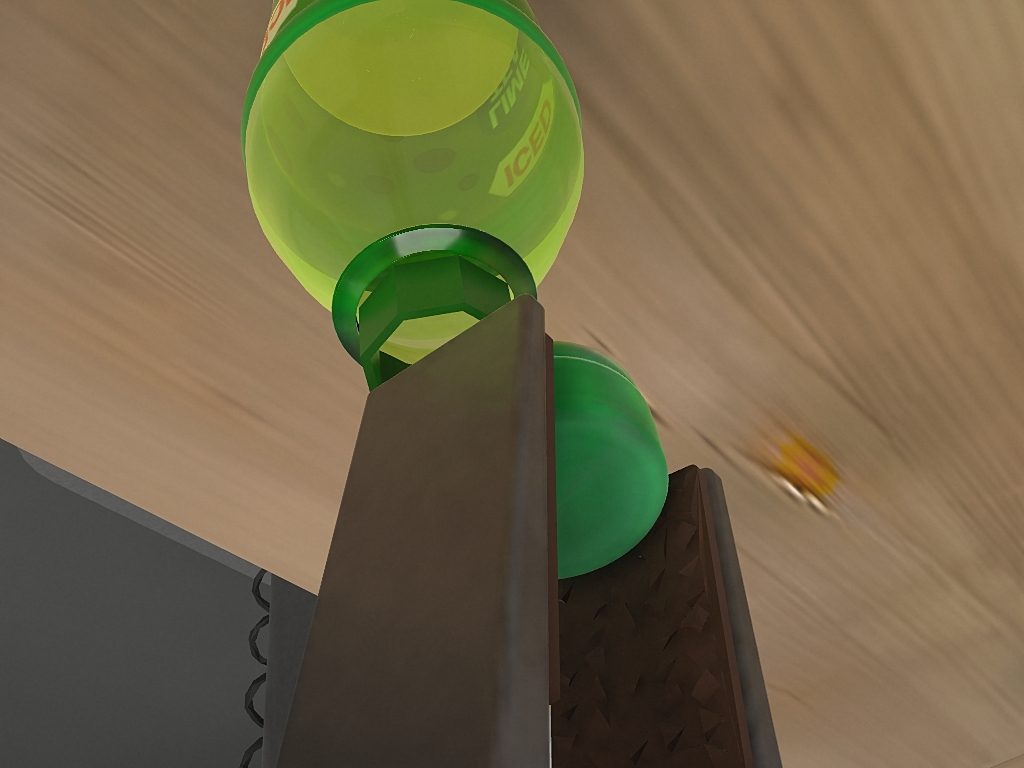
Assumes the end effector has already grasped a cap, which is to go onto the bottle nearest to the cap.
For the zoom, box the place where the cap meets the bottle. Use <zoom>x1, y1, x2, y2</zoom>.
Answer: <zoom>310, 60, 850, 600</zoom>
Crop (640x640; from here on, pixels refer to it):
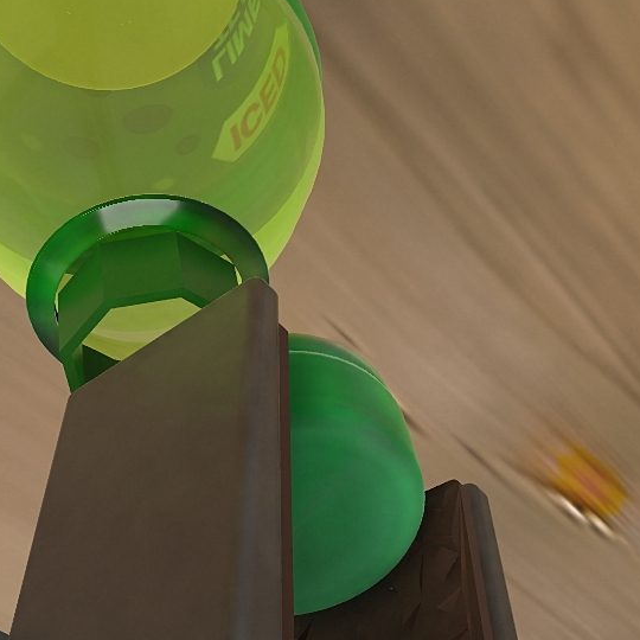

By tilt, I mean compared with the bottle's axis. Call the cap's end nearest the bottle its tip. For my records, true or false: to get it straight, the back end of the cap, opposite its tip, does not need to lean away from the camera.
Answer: False

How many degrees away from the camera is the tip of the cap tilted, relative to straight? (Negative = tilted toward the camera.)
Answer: 7°
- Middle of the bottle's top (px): (158, 365)
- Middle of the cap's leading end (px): (271, 437)
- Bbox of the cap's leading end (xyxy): [145, 332, 395, 530]
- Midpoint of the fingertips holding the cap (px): (285, 451)
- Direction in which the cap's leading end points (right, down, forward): [-0.12, -0.58, 0.80]

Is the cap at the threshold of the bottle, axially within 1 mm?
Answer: No
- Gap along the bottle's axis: 15 mm
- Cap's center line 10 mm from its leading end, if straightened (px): (285, 502)
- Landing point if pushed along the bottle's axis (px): (253, 354)
